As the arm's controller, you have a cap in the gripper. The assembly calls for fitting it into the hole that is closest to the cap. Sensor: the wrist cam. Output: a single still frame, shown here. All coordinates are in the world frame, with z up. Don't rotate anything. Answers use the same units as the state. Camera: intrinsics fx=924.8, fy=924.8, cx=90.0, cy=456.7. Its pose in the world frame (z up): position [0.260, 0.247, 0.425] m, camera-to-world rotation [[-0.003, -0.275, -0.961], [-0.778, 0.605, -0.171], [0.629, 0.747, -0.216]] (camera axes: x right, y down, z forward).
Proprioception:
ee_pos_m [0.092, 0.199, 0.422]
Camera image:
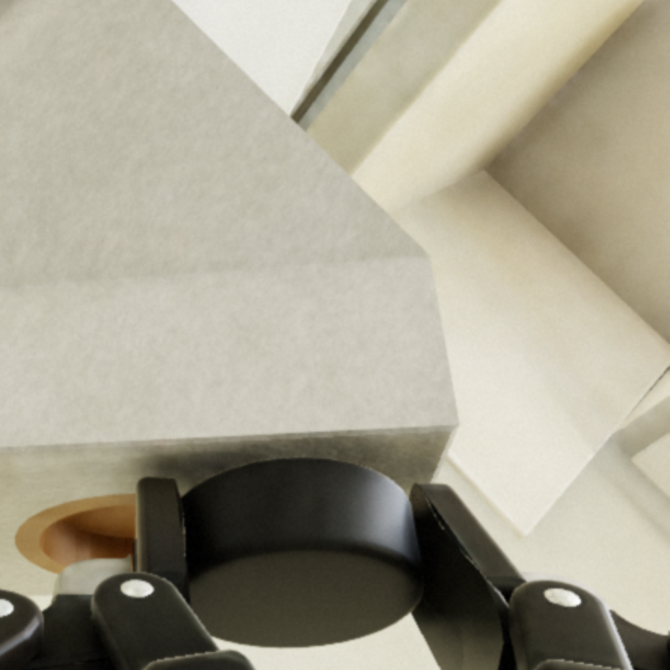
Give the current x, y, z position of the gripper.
[0.092, 0.199, 0.422]

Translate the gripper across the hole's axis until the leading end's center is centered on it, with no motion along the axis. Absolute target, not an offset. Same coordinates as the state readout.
[0.064, 0.221, 0.410]

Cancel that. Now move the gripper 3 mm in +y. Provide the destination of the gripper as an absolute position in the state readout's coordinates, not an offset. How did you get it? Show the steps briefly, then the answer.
Now at [0.092, 0.199, 0.422]
Move by [0.000, 0.003, 0.000]
x: 0.092 + 0.000 = 0.092
y: 0.199 + 0.003 = 0.202
z: 0.422 + 0.000 = 0.422
Answer: [0.092, 0.202, 0.422]
